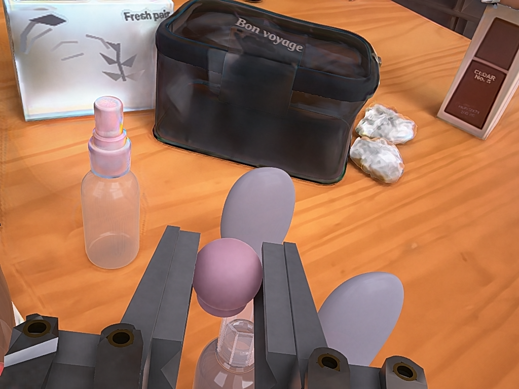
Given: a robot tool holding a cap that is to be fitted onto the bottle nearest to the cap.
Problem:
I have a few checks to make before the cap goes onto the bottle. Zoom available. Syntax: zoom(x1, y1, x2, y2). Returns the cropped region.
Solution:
zoom(180, 210, 350, 380)
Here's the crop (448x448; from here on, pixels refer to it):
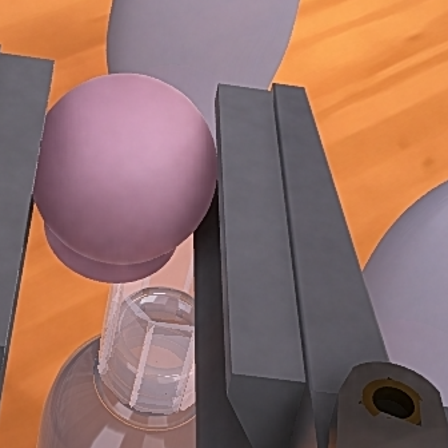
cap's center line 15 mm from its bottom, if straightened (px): (125, 157)
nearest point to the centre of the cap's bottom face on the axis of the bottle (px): (181, 259)

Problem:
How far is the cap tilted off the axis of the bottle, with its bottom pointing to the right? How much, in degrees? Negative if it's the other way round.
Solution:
-1
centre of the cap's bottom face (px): (111, 226)

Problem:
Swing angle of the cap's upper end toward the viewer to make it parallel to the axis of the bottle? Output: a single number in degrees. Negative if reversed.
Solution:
-1
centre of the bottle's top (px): (176, 278)

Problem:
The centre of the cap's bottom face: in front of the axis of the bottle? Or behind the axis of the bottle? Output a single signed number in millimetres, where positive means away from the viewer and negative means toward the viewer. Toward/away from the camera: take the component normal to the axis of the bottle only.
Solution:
2.9
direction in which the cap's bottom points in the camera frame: [-0.17, 0.74, 0.65]

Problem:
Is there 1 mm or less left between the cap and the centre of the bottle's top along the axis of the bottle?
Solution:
no
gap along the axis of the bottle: 4.6 mm
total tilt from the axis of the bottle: 1°
